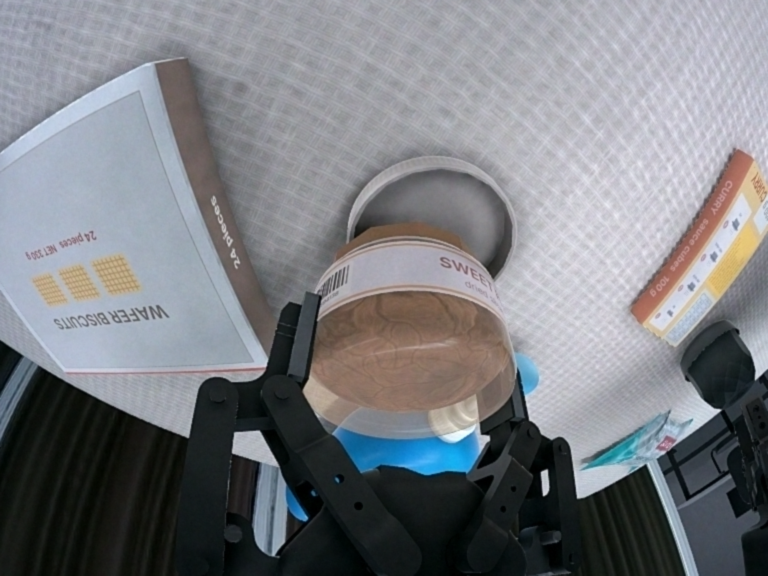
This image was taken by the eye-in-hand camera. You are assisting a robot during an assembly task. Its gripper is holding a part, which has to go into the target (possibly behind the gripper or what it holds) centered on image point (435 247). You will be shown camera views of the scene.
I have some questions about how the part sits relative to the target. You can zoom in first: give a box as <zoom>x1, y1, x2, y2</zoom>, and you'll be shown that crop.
<zoom>180, 40, 600, 460</zoom>
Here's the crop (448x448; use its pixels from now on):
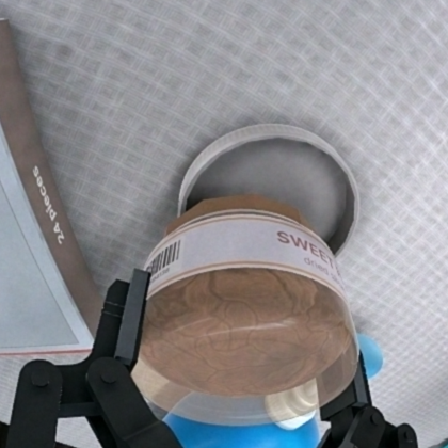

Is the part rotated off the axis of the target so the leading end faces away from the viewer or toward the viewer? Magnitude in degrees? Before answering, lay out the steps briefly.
If it were straight, the part would be seen about 39° from end-on
It's seen about 44° from end-on
Its rear end leans 44 - 39 = 5° away from the viewer, so its leading end points toward the viewer
Answer: 5° toward

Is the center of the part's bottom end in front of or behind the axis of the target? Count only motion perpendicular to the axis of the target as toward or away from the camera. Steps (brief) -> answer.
Leading end at [239, 263], target at [272, 221]
Gap along the axis ≈ 5.6 mm
Pushed straight in, it lands at [238, 256]
Its miss has a component of 27.3 px away from the viewer
Scale that way ≈ 1.79 px/mm
Offset = 27.3 / 1.79 = 15.3 mm
Answer: behind

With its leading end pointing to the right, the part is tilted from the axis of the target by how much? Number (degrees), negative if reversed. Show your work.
Leading end at [239, 263]
50 mm back along its center line: [244, 357]
If it were straight, that would be at [252, 350]
The difference has a component of 9.8 px to the left
At about 2.75 px/mm, that's 9.8 / 2.75 = 3.6 mm
Its rear end leans asin(3.6 / 50) = 4° that way, so its leading end points to the right
Answer: 4
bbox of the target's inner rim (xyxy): [184, 138, 354, 285]
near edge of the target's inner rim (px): [256, 139]
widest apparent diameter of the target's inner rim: 172 px
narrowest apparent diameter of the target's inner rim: 145 px
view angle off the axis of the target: 34°
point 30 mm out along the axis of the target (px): [284, 263]
